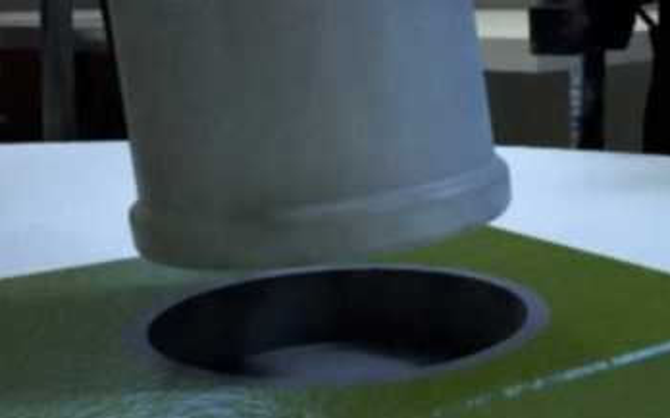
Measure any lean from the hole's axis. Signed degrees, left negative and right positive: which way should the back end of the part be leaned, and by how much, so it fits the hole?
+4°
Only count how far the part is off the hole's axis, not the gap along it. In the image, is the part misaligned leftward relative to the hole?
Yes
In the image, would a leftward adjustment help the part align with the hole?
No
